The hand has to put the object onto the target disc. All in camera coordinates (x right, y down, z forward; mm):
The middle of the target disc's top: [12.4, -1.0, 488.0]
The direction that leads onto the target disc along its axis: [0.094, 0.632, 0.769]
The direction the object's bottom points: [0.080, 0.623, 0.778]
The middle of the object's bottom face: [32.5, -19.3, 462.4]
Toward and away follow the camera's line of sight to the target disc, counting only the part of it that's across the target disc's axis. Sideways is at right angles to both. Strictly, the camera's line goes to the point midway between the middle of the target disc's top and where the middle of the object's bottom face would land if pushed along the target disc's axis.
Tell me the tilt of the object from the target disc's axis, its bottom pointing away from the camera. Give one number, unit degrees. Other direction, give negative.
1
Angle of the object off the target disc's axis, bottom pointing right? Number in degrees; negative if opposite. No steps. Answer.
-1
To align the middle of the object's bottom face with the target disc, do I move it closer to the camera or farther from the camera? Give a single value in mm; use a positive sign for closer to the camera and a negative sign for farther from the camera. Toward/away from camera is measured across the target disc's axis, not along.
-3.0
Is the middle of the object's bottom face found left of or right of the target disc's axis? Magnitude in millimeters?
Right, 22.8 mm
